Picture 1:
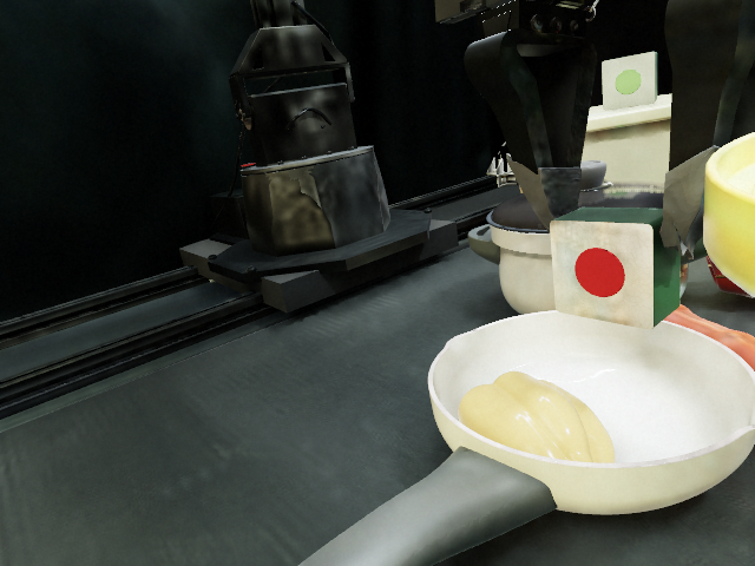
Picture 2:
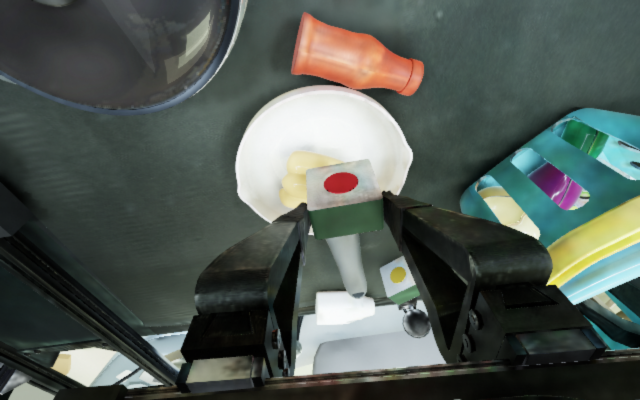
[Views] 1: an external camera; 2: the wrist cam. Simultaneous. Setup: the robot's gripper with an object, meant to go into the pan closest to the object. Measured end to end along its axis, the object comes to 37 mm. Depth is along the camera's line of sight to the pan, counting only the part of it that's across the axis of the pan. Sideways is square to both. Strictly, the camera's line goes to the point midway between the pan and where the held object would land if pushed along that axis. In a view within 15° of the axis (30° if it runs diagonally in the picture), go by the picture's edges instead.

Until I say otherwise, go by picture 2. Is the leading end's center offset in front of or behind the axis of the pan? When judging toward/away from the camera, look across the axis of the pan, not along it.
In front
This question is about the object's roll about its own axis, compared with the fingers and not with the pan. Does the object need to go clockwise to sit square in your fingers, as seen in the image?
Yes
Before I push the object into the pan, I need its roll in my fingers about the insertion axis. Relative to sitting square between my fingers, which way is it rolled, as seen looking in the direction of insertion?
Counterclockwise
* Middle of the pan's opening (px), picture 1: (576, 369)
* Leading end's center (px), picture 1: (615, 310)
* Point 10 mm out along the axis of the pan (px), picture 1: (574, 346)
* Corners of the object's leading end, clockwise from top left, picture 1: (555, 312), (584, 294), (679, 309), (653, 331)
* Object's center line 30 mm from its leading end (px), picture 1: (612, 233)
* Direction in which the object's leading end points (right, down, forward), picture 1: [0.17, 0.94, 0.30]
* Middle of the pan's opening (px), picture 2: (323, 175)
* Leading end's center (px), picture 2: (339, 178)
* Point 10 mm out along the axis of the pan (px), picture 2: (324, 184)
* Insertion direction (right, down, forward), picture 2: [-0.07, -0.64, 0.77]
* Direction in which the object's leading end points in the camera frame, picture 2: [-0.06, -0.63, 0.77]
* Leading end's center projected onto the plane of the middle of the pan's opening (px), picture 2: (335, 158)
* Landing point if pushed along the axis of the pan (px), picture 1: (616, 364)
